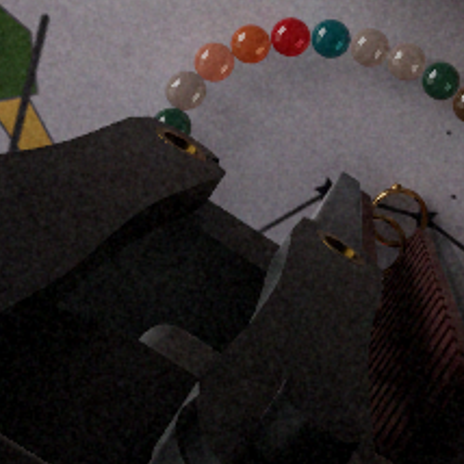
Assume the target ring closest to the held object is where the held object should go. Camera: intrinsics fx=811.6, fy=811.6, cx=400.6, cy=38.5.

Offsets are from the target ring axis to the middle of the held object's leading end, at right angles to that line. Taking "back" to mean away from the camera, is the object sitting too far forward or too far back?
too far back

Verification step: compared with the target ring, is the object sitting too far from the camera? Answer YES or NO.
YES
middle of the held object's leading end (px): (376, 244)
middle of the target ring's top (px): (398, 216)
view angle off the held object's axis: 13°
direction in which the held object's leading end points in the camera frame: [-0.08, 0.04, 1.00]
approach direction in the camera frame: [-0.08, -0.09, 0.99]
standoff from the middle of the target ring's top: 5.2 mm
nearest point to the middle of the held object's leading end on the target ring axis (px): (400, 224)
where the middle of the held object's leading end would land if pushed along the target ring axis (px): (374, 236)
